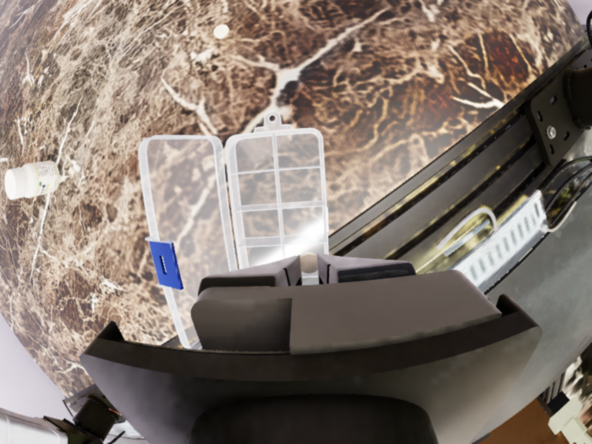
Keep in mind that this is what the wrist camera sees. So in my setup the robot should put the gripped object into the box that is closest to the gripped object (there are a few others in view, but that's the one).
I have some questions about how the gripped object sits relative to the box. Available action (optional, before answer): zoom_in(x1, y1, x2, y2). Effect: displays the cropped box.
zoom_in(250, 170, 360, 280)
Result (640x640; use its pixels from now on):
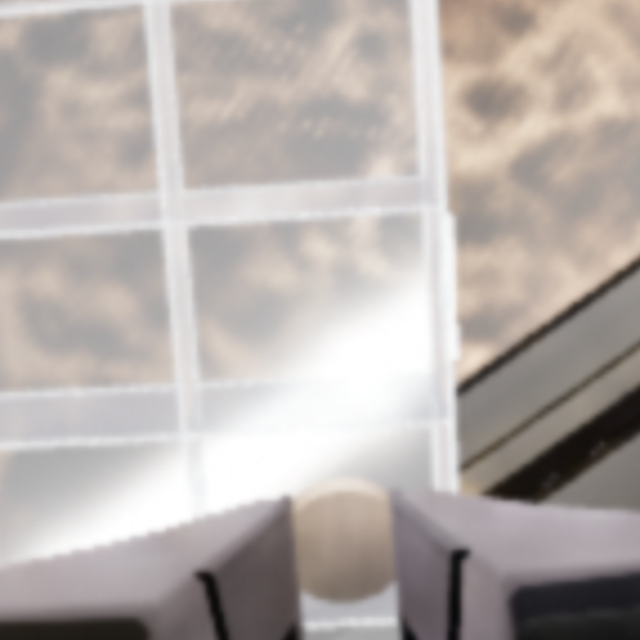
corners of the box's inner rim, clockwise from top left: (168, 227), (438, 210), (447, 417), (186, 432)
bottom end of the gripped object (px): (342, 527)
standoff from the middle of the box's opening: 34.0 mm
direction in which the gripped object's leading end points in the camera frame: [-0.01, -0.39, 0.92]
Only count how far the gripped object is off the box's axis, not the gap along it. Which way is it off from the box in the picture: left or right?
Right
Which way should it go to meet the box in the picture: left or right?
Left
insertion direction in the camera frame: [0.03, -0.25, 0.97]
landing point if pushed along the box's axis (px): (337, 410)
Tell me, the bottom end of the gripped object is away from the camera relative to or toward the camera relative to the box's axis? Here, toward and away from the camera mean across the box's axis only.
away
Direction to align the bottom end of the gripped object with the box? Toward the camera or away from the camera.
toward
